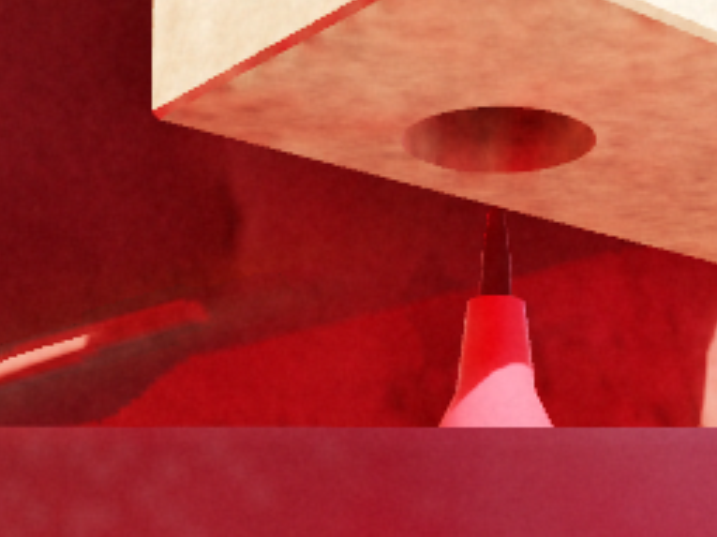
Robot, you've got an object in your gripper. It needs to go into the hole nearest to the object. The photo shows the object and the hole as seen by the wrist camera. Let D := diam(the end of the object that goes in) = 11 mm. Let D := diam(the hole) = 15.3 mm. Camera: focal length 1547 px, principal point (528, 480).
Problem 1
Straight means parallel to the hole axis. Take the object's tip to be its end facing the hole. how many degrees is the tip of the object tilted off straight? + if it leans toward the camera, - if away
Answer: -3.4°
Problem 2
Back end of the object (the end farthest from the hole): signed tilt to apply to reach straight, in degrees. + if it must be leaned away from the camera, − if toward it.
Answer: 3.4°
